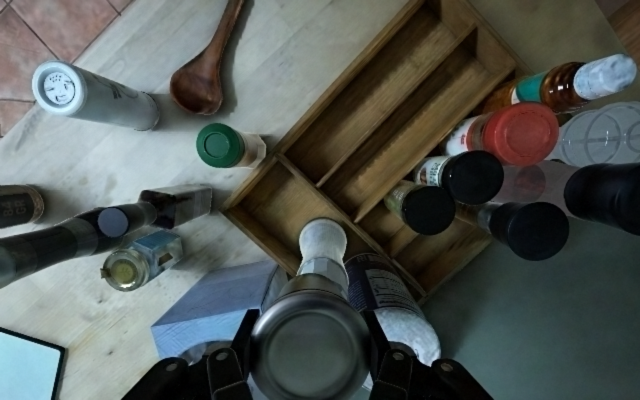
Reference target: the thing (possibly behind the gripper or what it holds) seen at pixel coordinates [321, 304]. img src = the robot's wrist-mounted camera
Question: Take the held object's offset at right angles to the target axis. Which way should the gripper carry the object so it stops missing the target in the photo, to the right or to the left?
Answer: It should carry it to the right.
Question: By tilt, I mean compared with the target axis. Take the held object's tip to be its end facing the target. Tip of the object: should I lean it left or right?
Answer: Right.
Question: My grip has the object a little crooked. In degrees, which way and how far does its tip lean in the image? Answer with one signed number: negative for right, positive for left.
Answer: 2.9°
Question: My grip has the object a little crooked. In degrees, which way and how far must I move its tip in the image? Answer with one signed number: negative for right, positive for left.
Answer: -2.9°
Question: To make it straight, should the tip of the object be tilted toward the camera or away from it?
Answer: The tip should be tilted 6.7° toward the camera.
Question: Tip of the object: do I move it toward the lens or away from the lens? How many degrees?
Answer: Toward the lens, 6.7°
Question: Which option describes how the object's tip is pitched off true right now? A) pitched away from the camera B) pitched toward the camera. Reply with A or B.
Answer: A
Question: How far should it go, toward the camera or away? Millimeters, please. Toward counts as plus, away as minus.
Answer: -1.8 mm
